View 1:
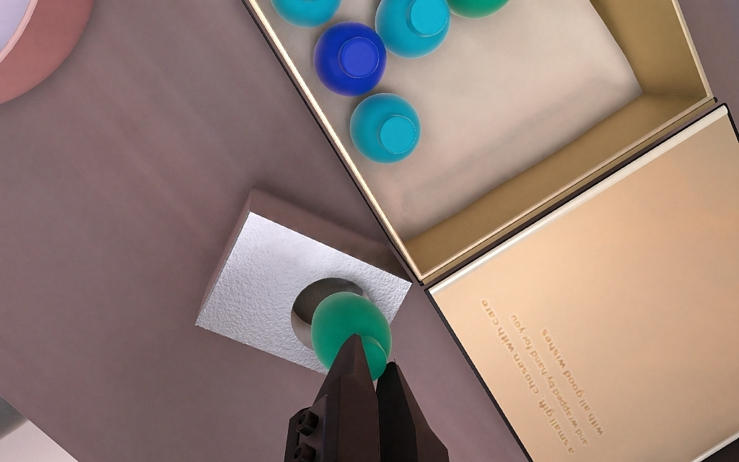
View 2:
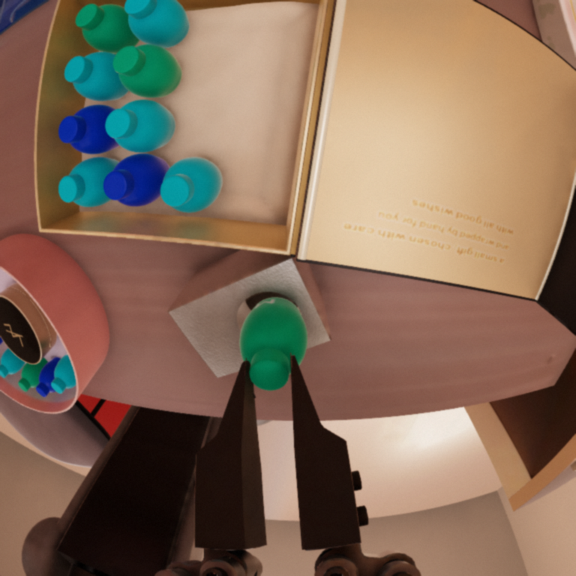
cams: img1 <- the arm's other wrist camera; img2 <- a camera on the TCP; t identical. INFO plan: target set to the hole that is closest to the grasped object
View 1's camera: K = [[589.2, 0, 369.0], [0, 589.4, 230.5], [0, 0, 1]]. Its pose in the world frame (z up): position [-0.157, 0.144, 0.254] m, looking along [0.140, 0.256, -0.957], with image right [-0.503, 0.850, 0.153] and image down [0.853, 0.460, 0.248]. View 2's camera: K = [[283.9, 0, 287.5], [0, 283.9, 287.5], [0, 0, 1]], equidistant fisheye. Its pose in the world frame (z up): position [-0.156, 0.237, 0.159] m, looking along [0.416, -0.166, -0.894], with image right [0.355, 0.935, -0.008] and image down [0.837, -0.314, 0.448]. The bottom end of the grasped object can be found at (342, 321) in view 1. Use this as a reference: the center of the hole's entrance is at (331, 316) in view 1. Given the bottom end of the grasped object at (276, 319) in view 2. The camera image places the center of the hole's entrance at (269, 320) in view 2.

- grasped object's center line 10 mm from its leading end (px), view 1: (347, 330)
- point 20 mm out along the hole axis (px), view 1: (337, 338)
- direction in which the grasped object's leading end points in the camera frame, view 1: [-0.22, -0.17, 0.96]
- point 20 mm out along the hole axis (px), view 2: (266, 347)
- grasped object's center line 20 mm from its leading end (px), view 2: (273, 343)
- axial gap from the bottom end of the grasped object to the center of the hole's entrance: 2.3 mm
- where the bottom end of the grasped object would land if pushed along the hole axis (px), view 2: (276, 317)
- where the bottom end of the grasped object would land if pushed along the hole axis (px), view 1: (341, 318)
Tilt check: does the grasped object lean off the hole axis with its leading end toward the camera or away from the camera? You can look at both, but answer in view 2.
away
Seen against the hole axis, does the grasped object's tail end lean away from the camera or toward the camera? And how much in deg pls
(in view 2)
toward, 5.7 degrees
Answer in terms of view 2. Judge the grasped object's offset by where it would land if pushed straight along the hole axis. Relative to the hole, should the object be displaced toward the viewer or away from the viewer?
Away from the viewer
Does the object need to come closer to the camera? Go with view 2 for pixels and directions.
No.
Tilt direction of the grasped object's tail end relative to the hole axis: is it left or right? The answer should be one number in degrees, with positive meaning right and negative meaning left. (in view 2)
-1.5
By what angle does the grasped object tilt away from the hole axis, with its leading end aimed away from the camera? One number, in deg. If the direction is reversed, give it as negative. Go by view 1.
3.3
